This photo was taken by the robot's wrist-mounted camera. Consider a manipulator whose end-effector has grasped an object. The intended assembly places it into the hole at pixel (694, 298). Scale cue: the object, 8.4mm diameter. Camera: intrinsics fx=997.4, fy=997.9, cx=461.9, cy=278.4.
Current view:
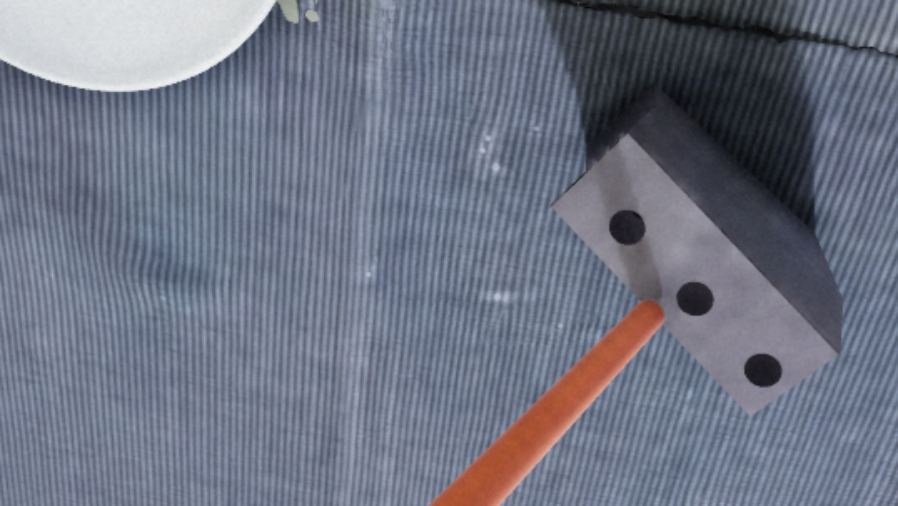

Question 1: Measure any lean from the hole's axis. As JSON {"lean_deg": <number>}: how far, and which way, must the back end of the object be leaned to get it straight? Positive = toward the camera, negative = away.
{"lean_deg": -2.4}
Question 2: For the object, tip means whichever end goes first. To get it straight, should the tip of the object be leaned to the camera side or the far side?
Lean it 2.4° to the camera side.
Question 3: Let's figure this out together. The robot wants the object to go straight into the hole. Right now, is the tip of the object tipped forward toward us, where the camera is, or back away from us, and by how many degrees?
Back away from us, 2.4 degrees.
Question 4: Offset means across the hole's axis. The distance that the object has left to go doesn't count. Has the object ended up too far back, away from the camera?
Yes
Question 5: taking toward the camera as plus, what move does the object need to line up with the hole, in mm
+7.8 mm
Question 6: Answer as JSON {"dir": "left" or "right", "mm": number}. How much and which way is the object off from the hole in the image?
{"dir": "left", "mm": 8.8}
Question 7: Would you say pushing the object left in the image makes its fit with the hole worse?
Yes
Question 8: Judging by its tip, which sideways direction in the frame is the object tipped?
Right
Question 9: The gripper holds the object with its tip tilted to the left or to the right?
The tip is tilted to the right.
